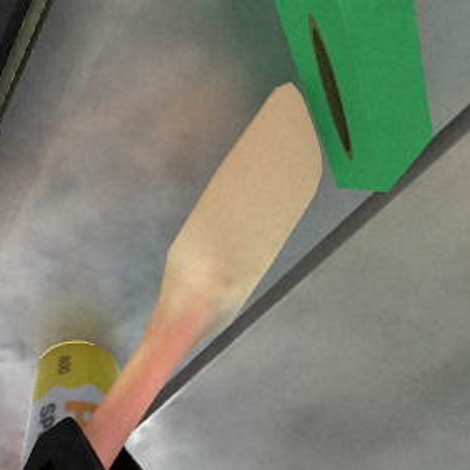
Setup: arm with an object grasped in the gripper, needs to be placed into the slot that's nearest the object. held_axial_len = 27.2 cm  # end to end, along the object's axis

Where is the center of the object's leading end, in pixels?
(311, 124)

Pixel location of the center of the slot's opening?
(332, 95)

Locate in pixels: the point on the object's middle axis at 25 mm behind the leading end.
(281, 169)

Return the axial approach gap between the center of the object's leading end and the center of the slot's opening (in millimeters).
5.5

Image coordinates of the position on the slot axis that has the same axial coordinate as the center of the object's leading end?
(323, 106)

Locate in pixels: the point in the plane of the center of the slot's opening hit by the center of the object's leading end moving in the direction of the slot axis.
(319, 115)

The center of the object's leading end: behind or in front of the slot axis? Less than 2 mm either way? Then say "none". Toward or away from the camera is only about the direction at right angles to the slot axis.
behind

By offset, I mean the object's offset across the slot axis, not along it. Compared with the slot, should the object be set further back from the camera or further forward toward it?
Further forward

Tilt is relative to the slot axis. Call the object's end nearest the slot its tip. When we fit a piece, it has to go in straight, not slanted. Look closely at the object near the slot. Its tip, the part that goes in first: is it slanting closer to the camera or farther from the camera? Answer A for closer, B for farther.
B

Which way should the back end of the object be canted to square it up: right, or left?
It should be canted left.
